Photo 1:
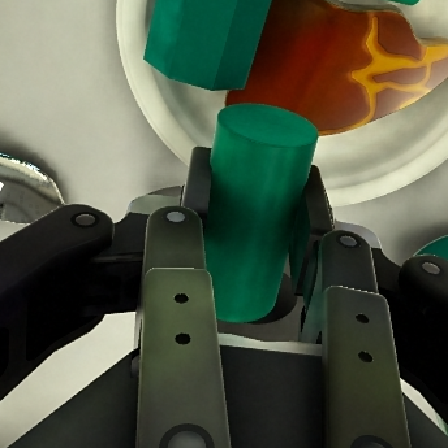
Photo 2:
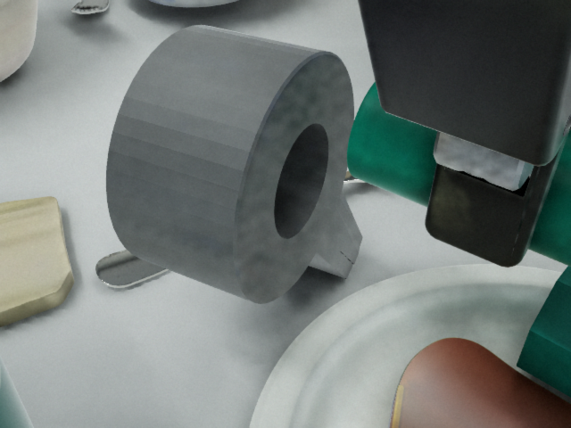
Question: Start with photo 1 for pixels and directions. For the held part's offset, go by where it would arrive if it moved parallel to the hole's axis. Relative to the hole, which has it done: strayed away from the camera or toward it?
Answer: toward
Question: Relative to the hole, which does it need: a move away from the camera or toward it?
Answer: away
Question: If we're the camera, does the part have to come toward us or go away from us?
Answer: away from us
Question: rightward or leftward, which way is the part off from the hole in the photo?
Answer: leftward
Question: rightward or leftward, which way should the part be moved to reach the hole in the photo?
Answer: rightward
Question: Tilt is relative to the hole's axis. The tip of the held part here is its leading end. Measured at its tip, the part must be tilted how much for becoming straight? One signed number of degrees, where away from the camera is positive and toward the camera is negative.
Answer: +3°
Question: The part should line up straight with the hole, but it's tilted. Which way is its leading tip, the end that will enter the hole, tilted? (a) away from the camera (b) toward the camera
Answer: b
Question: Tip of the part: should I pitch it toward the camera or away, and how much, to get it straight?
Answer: Away, 3°
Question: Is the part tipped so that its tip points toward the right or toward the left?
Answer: Its tip points toward the left.
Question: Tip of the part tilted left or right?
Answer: Left
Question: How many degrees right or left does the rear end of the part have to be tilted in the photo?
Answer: 6° left.
